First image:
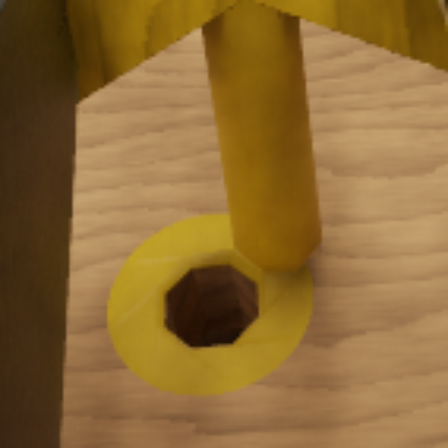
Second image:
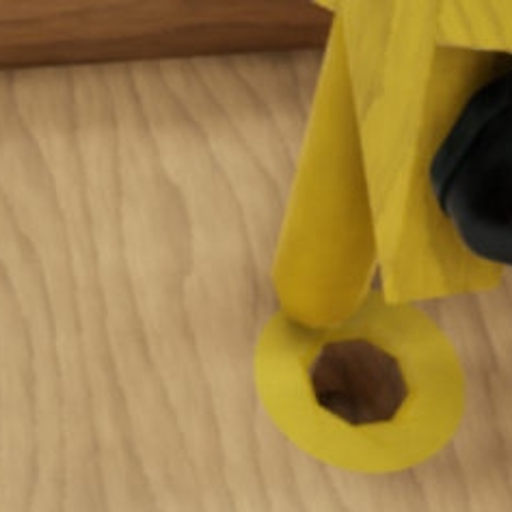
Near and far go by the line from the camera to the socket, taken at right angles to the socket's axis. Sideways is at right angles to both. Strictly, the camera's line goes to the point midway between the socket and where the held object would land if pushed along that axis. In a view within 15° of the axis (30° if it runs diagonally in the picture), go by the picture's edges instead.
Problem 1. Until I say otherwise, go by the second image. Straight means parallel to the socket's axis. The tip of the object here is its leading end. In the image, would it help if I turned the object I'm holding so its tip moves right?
No
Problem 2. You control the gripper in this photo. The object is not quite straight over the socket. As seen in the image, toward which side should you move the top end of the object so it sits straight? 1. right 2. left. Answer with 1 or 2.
1
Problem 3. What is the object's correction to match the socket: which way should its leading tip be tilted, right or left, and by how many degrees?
Left, 3 degrees
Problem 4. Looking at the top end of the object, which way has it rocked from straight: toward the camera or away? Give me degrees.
Away from the camera, 2°
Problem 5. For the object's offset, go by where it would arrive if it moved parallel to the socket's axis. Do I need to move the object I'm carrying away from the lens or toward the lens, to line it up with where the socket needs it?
I need to move it toward the lens.
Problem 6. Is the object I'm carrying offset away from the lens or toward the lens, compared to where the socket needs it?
It's offset away from the lens.
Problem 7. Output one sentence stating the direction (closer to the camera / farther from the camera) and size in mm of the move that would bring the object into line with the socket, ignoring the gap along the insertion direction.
Move it 4.8 mm closer to the camera.
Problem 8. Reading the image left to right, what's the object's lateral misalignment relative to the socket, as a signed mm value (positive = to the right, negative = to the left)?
-8.2 mm
